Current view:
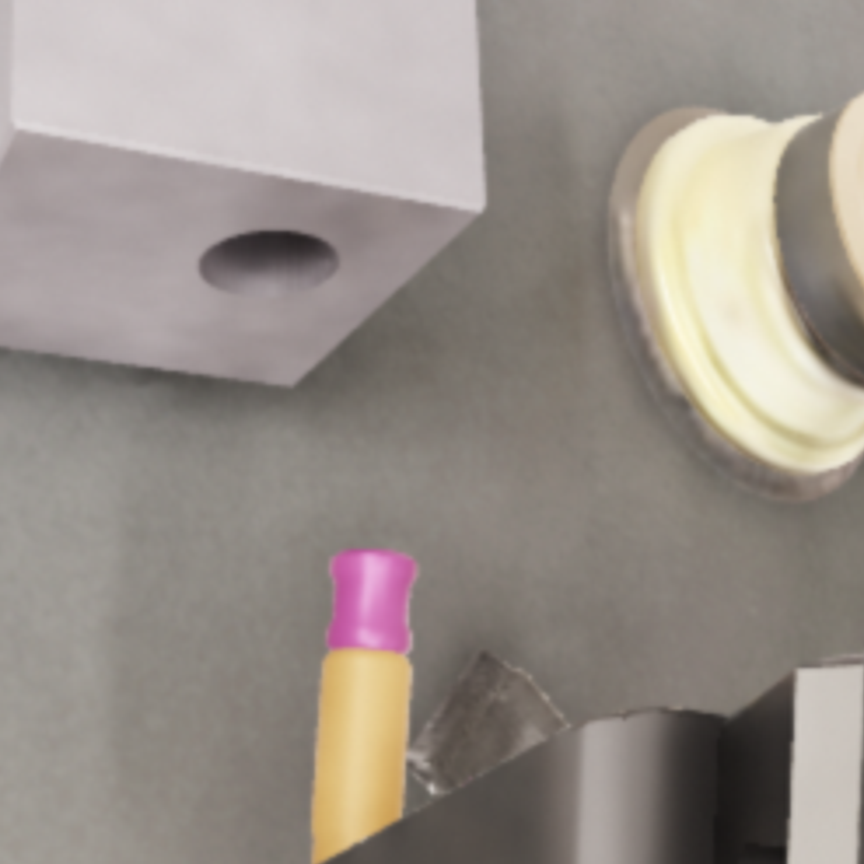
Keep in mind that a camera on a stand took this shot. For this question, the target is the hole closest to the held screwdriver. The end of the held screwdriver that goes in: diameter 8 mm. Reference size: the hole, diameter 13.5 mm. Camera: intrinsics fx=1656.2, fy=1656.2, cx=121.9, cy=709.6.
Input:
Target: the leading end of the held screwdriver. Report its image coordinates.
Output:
[374, 555]
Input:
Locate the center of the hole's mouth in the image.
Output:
[268, 265]
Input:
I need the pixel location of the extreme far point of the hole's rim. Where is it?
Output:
[271, 296]
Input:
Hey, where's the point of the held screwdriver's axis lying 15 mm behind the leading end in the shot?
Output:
[363, 720]
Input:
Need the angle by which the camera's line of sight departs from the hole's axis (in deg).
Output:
63
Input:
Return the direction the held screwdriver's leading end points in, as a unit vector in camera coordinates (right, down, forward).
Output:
[0.08, -0.99, 0.08]
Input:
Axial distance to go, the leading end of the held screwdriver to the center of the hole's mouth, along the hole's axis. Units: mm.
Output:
30.0 mm
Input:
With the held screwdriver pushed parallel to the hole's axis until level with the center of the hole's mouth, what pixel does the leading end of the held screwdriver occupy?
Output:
[364, 251]
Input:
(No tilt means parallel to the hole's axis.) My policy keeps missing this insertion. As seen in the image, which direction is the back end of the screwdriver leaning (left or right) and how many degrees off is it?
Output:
Left, 5 degrees
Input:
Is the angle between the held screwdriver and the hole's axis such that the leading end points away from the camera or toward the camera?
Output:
toward
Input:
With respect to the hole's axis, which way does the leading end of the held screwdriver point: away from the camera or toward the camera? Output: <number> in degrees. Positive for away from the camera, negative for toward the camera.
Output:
-7
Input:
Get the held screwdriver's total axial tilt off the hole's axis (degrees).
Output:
9
